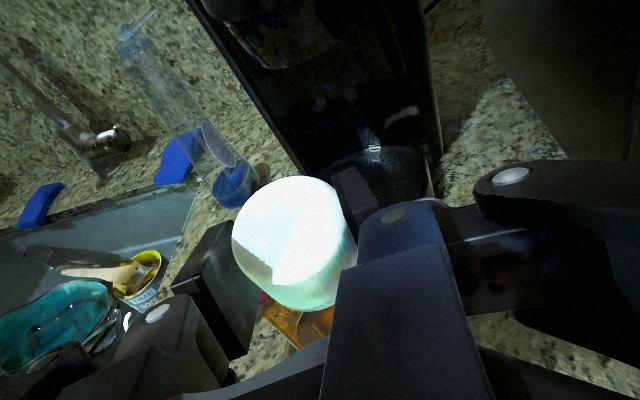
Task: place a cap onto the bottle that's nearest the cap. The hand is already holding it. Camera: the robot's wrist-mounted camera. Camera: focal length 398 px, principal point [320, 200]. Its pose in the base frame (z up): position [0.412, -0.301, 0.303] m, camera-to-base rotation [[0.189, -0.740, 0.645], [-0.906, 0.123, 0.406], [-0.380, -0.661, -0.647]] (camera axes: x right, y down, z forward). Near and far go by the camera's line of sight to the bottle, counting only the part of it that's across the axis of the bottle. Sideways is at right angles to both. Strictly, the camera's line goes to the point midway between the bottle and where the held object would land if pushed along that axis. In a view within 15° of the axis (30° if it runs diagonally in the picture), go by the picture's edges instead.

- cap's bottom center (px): [312, 259]
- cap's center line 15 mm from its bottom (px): [298, 239]
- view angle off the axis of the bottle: 40.6 degrees
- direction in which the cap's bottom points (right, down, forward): [0.22, 0.48, 0.85]
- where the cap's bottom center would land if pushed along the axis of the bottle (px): [323, 276]
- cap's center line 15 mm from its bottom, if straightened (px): [290, 229]
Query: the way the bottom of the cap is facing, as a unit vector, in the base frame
[0.23, 0.20, -0.95]
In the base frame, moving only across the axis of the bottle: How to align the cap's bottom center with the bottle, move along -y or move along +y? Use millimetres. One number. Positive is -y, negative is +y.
-7.5
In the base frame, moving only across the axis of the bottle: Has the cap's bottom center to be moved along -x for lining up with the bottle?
yes
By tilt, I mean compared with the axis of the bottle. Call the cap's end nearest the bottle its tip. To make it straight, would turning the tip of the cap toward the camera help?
Yes
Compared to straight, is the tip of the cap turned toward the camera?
No
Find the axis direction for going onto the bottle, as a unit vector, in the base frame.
[0.00, 0.00, -1.00]
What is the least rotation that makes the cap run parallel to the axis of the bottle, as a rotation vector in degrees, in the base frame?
[-12, 13, 0]
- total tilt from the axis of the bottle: 17.9 degrees
